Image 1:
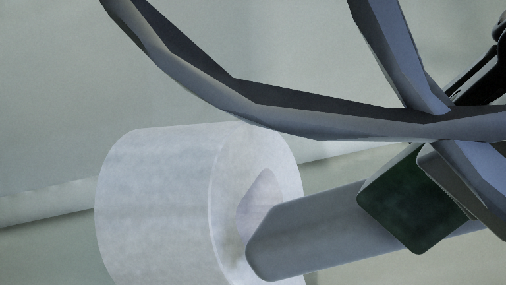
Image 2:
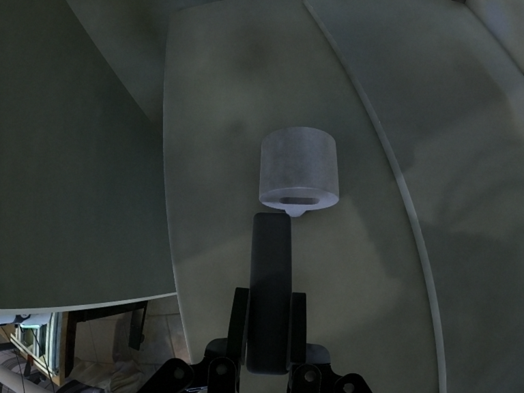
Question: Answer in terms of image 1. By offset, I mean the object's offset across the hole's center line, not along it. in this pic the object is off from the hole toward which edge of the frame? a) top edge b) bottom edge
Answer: b

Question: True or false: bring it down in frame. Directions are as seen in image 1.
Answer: False

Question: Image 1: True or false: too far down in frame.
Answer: True

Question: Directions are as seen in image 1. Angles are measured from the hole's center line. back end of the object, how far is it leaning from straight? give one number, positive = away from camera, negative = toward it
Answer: -6°

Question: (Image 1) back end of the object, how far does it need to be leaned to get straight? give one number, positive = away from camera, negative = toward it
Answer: +6°

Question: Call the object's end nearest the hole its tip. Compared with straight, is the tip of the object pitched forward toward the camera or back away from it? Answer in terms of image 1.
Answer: The tip is pitched back away from the camera.

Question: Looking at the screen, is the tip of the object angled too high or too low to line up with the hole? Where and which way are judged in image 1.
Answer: Too low

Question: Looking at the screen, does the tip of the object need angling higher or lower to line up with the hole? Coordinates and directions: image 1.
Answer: Higher

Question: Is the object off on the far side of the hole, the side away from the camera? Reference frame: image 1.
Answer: No

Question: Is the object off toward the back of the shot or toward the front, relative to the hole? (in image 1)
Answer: Toward the front
